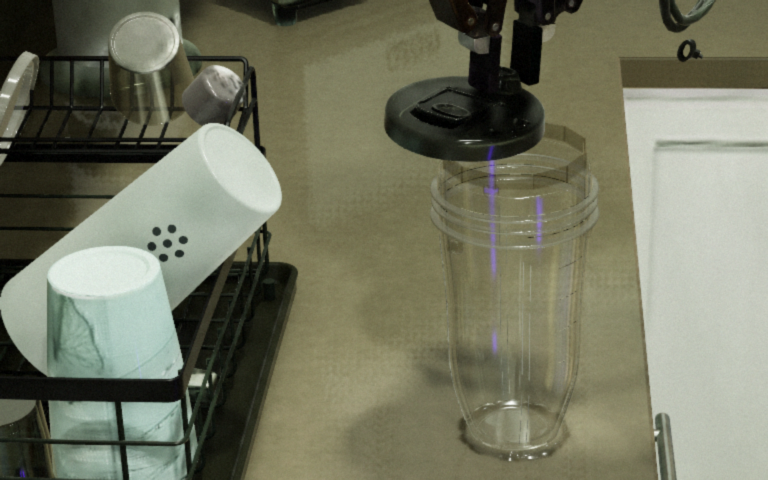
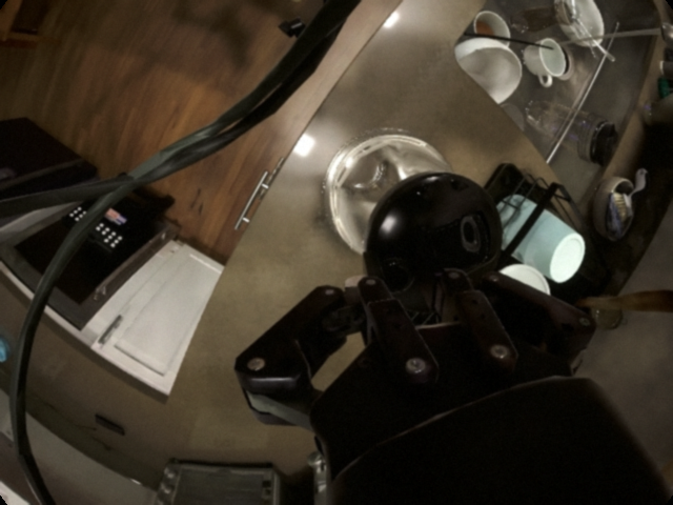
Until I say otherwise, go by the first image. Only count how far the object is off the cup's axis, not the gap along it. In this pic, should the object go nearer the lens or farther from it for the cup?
Nearer

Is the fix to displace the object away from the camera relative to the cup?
No

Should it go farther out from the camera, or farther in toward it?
Farther in toward the camera, 6.9 mm.

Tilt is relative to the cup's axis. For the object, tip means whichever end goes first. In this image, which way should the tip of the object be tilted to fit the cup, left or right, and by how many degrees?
Right, 3 degrees

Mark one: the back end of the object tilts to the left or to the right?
right

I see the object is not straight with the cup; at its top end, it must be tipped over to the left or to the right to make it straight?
It must be tipped to the left.

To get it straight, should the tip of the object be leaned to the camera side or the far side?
Lean it 3° to the camera side.

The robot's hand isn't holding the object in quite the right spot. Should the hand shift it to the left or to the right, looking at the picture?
It should shift it to the right.

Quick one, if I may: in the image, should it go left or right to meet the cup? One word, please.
right

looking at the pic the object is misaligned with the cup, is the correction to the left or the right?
to the right
